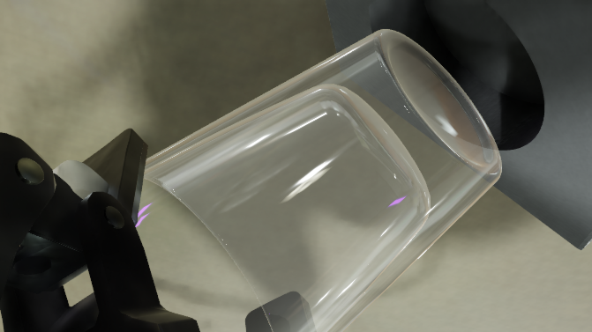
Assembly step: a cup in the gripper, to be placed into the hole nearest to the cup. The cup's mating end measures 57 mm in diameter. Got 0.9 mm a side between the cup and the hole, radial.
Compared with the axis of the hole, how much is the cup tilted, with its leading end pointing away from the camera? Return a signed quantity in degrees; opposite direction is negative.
-11
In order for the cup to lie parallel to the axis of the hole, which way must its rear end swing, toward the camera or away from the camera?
Toward
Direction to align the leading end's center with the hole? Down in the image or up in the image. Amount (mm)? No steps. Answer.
Up, 6 mm
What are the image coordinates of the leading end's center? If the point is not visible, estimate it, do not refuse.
(436, 104)
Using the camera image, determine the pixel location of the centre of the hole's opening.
(445, 66)
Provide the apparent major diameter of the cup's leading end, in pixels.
192 px
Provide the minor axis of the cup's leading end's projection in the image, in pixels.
54 px
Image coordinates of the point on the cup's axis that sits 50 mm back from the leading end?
(288, 214)
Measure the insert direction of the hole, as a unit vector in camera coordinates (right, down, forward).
[0.76, -0.64, 0.06]
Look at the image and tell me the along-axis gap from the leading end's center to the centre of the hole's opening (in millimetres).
9 mm
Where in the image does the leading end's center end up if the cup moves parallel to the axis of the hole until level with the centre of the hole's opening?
(461, 83)
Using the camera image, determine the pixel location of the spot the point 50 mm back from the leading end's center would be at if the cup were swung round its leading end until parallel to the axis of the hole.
(295, 223)
